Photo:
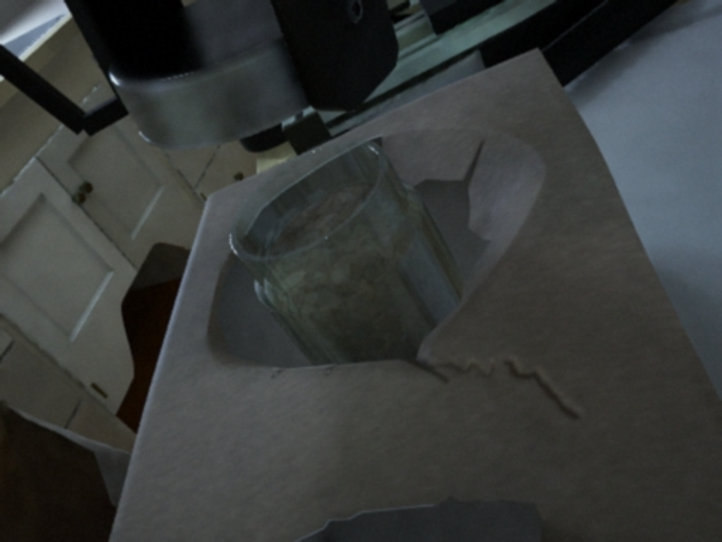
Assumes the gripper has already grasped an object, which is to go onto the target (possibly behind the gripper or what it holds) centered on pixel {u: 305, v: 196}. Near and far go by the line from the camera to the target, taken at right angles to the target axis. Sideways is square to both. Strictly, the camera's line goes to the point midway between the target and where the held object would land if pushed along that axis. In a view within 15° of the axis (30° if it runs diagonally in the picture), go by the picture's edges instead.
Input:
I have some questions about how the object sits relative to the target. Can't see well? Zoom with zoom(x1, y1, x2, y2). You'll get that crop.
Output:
zoom(110, 0, 500, 390)
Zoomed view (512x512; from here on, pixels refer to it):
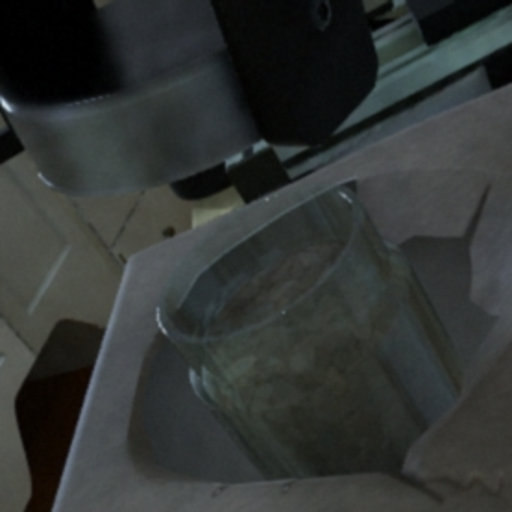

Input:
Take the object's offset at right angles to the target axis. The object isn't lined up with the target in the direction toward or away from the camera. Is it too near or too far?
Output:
Too far

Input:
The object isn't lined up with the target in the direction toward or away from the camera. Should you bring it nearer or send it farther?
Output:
Nearer

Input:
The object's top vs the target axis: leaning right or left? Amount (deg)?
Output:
right, 9°

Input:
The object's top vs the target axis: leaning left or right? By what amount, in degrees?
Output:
right, 9°

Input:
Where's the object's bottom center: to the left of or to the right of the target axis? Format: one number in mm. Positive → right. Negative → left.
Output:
+2

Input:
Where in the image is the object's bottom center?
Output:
[180, 113]

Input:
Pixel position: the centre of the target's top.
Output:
[256, 257]

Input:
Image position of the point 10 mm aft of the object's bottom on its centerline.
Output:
[152, 49]

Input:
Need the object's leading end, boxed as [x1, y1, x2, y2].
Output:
[40, 42, 324, 198]

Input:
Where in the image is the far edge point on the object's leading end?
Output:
[153, 71]

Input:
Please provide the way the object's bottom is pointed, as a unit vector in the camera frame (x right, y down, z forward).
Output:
[0.29, 0.73, 0.62]

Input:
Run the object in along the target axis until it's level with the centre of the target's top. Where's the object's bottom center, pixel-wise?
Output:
[266, 246]

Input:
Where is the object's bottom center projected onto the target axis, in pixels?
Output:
[168, 125]
